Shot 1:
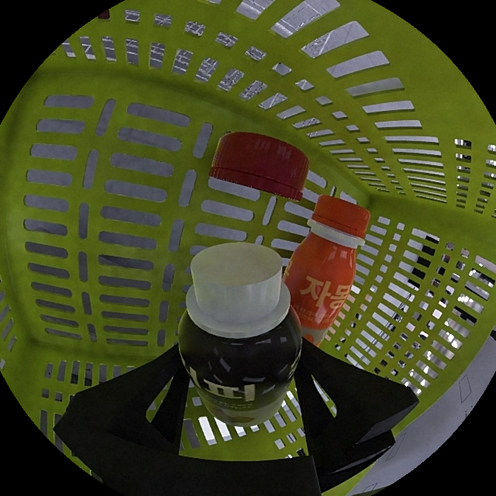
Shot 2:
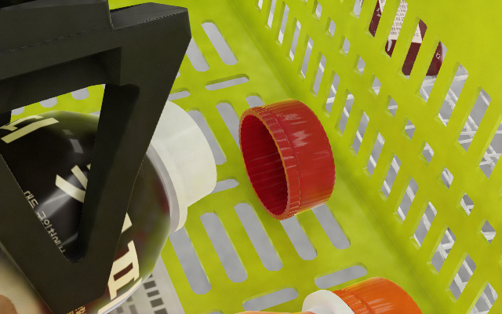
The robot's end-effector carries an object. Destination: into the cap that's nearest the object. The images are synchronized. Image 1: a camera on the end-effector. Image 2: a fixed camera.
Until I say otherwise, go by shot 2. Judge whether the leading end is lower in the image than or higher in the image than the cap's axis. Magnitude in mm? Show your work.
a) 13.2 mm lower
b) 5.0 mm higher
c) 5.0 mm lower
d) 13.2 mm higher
Leading end at (182, 148), cap at (263, 165)
Gap along the axis ≈ 26.9 mm
Pushed straight in, it lands at (257, 125)
Its miss has a component of 39.4 px toward the top of the picture
Scale that way ≈ 2.98 px/mm
Offset = 39.4 / 2.98 = 13.2 mm
Answer: d

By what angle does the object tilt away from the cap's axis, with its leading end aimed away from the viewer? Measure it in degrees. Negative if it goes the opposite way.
12

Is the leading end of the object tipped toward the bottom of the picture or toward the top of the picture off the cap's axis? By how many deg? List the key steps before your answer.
Leading end at (182, 148)
30 mm back along its center line: (105, 191)
If it were straight, that would be at (92, 175)
The difference has a component of 19.8 px toward the bottom of the picture
At about 3.27 px/mm, that's 19.8 / 3.27 = 6.1 mm
Its back end leans asin(6.1 / 30) = 12° that way, so its leading end points toward the top of the picture
Answer: 12 degrees up

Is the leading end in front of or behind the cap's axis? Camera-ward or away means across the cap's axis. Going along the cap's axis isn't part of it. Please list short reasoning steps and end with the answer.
Shot 2: leading end at (182, 148), cap at (263, 165)
Shot 1: leading end at (236, 259), cap at (254, 188)
Let g be the gap along the axis, d the offset away from shot 2's camera, and s the offset downward in shot 2
s ≈ -13.2 mm
In shot 2 it looks 23.2 mm out along the axis: 0.94 g + 0.34 d + 0.01 s = 23.2
In shot 1 it looks 0.6 mm across the axis (right is positive): -0.93 d + 0.36 s = 0.6
Solving: g = 26.9 mm, d = -5.8 mm
Answer: In front
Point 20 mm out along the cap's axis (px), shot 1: (242, 233)
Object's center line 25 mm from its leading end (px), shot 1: (238, 310)
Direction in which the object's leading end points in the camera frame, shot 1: [-0.01, -0.92, -0.40]
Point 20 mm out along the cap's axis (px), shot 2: (209, 182)
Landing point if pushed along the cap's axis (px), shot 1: (256, 187)

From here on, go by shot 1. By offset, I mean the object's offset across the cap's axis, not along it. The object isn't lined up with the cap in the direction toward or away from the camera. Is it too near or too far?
Too near

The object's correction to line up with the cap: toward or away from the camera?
Away

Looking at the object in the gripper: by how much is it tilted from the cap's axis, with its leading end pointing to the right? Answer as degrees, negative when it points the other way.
-15

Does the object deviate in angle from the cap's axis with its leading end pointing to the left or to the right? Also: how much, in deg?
15 degrees left
